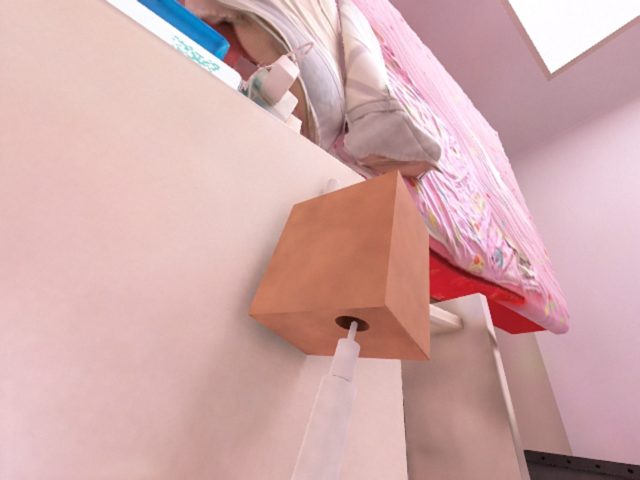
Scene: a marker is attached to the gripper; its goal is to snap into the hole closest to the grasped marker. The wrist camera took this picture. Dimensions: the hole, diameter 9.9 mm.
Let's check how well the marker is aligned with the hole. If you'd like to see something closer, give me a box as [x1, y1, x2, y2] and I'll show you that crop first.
[260, 250, 450, 440]
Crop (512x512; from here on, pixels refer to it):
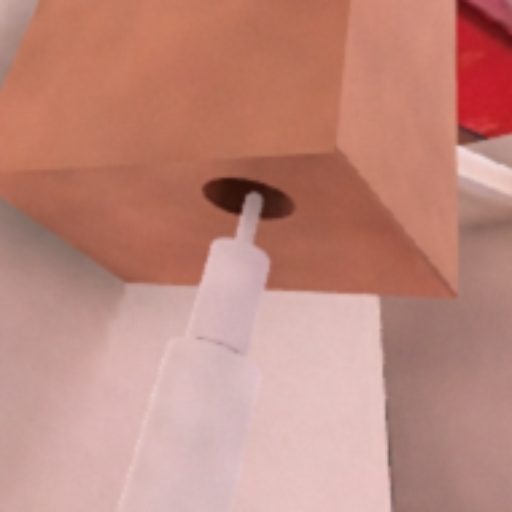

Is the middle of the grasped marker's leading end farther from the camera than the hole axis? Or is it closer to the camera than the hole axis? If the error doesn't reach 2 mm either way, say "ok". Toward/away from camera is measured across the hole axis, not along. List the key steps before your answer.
Leading end at (256, 193), hole at (248, 199)
Gap along the axis ≈ 1.3 mm
Pushed straight in, it lands at (258, 181)
Its miss has a component of 19.5 px closer to the camera
Scale that way ≈ 4.01 px/mm
Offset = 19.5 / 4.01 = 4.9 mm
=> Closer

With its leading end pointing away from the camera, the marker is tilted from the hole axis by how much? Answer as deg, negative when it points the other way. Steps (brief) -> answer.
If it were straight, the marker would be seen about 67° from end-on
It's seen about 62° from end-on
Its rear end leans 67 - 62 = 5° closer to the camera, so its leading end points farther from the camera
=> 5

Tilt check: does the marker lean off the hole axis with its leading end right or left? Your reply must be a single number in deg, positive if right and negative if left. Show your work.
Leading end at (256, 193)
20 mm back along its center line: (199, 412)
If it were straight, that would be at (217, 423)
The difference has a component of 19.9 px left
At about 12.53 px/mm, that's 19.9 / 12.53 = 1.6 mm
Its rear end leans asin(1.6 / 20) = 5° that way, so its leading end points right
=> 5

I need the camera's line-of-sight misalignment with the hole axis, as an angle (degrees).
67°

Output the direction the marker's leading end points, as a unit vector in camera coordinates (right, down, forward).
[0.31, -0.69, 0.65]
